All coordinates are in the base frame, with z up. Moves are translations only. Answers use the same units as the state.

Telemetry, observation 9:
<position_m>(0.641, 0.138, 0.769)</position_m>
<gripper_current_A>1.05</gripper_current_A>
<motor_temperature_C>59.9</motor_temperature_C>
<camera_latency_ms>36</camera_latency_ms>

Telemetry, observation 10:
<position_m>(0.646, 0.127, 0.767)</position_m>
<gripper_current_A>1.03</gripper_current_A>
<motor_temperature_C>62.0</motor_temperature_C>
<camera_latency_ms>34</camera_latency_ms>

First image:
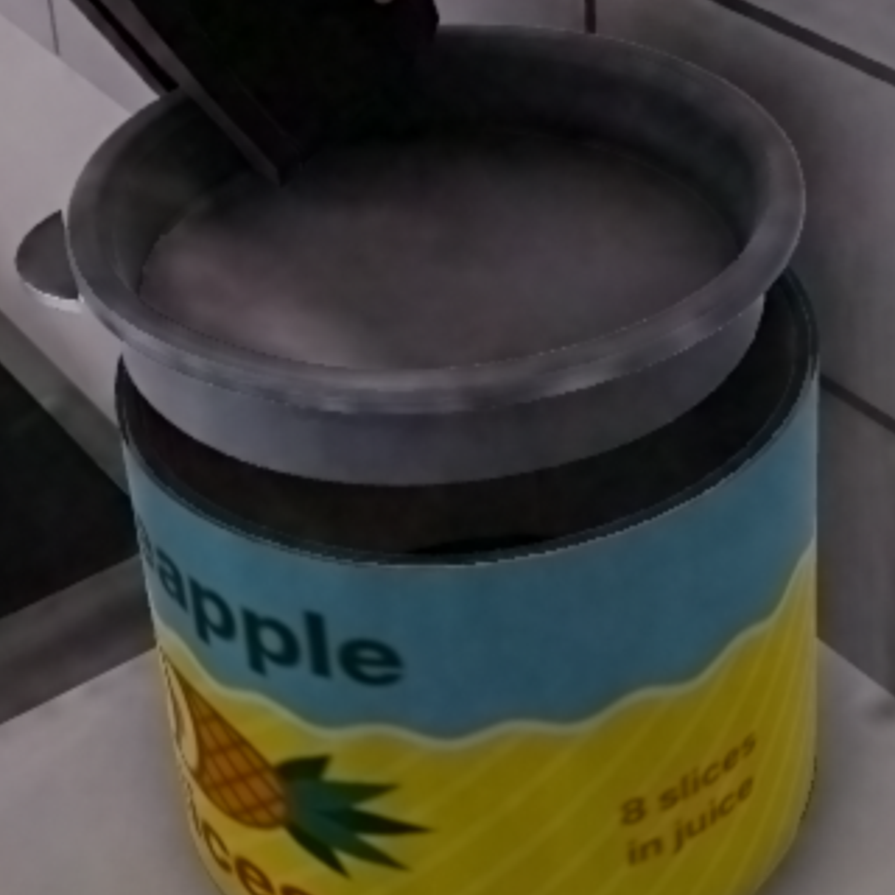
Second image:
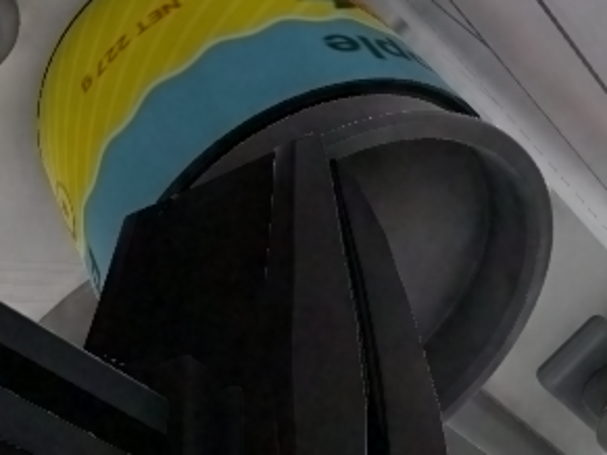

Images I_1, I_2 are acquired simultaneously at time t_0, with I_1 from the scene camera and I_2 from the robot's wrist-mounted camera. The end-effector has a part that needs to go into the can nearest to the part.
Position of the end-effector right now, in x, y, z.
(0.646, 0.127, 0.767)
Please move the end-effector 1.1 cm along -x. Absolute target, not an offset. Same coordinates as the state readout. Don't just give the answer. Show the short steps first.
Now at (0.646, 0.127, 0.767)
Move by (-0.011, 0.000, 0.000)
x: 0.646 - 0.011 = 0.635
y: 0.127 + 0.000 = 0.127
z: 0.767 + 0.000 = 0.767
=> (0.635, 0.127, 0.767)
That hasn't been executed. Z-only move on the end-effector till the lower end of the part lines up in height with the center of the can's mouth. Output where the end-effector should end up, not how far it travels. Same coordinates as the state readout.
(0.646, 0.127, 0.763)
